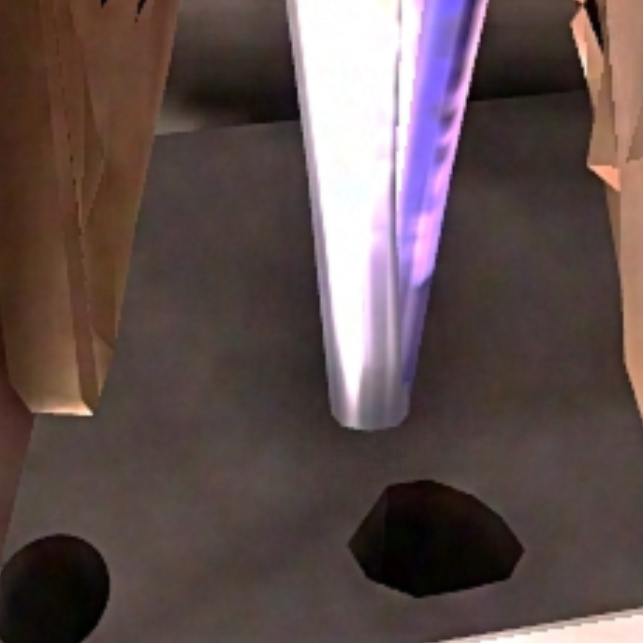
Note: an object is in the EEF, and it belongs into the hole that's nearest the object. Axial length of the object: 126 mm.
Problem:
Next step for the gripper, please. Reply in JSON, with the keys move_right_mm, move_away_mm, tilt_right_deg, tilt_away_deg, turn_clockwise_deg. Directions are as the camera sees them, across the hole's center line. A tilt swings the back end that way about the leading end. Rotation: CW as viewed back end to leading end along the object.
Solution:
{"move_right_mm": 5.6, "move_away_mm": -5.1, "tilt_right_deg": 1, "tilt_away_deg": 1, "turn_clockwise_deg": 0}
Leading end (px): (369, 412)
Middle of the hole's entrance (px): (433, 534)
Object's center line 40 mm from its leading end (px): (382, 40)
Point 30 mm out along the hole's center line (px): (458, 284)
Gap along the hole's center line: 7 mm
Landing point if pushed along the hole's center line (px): (367, 462)
